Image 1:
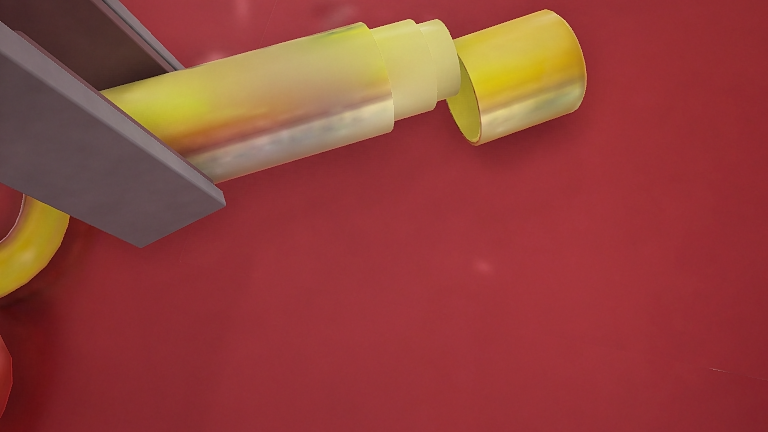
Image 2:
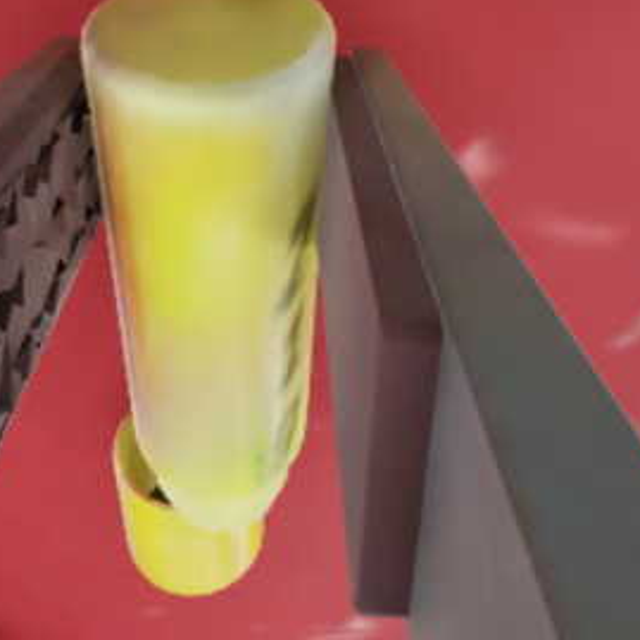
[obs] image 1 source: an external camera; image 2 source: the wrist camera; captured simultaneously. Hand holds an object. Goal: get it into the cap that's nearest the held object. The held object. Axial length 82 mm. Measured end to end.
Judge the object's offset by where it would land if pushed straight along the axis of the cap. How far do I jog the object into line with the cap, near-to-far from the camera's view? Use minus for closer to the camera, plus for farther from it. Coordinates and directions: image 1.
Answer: +2.0 mm
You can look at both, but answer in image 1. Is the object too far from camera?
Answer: No
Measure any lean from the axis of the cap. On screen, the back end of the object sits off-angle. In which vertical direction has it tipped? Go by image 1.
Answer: Up
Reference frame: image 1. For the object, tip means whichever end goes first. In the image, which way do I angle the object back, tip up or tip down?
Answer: Tip up
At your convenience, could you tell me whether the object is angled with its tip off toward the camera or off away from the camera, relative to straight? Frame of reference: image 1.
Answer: Away
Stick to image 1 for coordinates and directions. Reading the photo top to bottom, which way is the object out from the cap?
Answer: Toward the top
